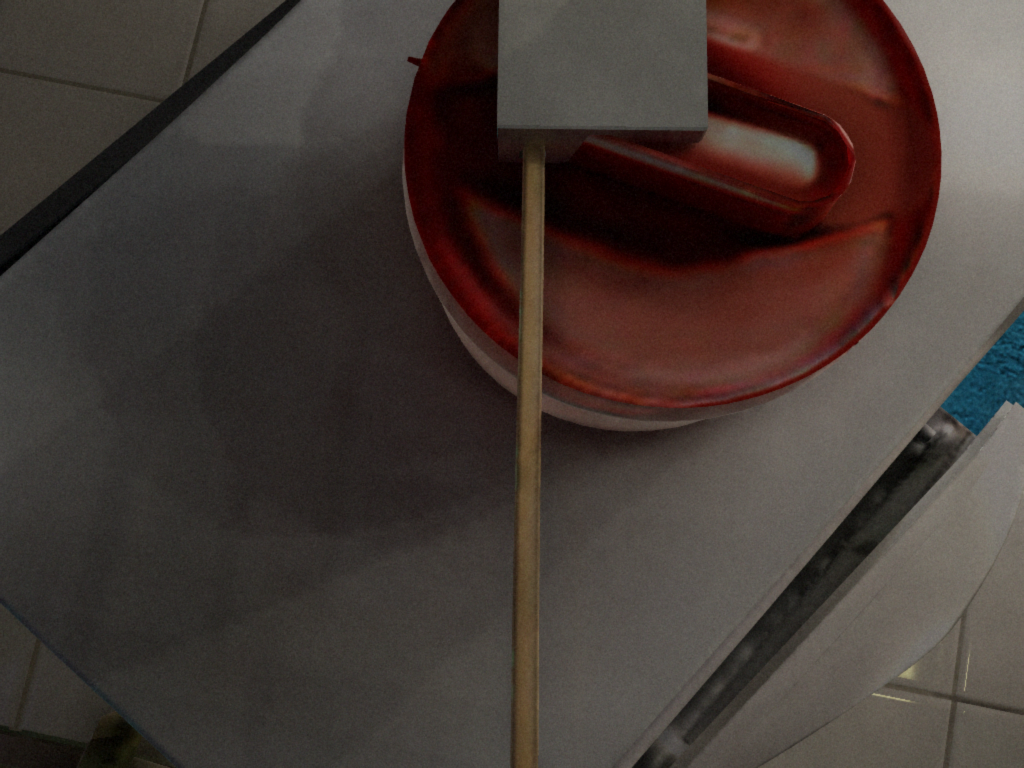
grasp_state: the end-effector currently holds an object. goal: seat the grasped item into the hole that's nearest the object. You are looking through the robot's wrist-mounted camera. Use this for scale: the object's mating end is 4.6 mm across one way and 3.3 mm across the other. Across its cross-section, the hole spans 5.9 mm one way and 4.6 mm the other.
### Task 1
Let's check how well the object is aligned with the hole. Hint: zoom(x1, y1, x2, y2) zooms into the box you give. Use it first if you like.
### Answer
zoom(400, 70, 610, 280)
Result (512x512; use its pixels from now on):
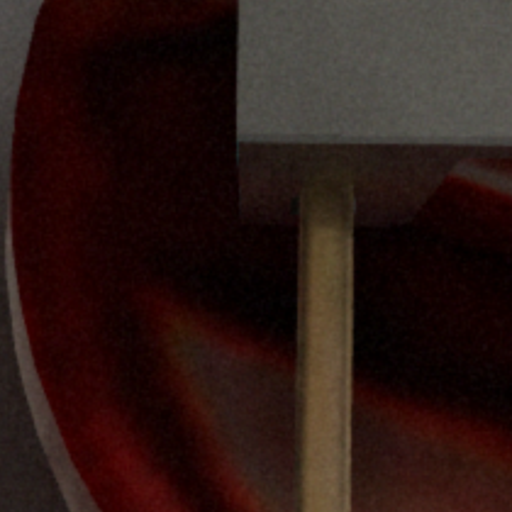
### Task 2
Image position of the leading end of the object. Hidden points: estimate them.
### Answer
x=326, y=190
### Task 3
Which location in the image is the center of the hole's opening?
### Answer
x=322, y=205
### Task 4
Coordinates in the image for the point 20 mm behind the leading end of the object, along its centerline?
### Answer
x=324, y=400
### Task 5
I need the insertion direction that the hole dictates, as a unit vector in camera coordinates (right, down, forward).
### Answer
[0.01, -0.99, 0.13]
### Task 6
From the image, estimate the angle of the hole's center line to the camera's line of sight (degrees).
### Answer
67.9
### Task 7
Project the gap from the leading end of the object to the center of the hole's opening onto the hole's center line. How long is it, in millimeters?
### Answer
1.2 mm
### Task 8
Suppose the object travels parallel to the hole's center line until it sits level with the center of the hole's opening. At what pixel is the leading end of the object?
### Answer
x=327, y=177
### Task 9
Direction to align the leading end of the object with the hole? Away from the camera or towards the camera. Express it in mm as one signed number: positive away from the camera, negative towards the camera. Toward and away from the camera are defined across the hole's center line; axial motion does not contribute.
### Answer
+6.3
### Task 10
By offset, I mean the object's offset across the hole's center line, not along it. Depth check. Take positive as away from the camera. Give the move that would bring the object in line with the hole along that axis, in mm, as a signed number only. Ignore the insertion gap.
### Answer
+6.3
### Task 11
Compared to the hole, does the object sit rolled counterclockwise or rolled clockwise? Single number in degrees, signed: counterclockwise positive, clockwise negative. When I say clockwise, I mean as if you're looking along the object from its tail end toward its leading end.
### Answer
-7.5
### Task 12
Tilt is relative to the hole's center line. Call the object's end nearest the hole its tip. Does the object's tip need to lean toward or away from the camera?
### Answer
It needs to lean toward the camera.
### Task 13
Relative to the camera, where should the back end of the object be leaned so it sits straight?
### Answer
Away from the camera
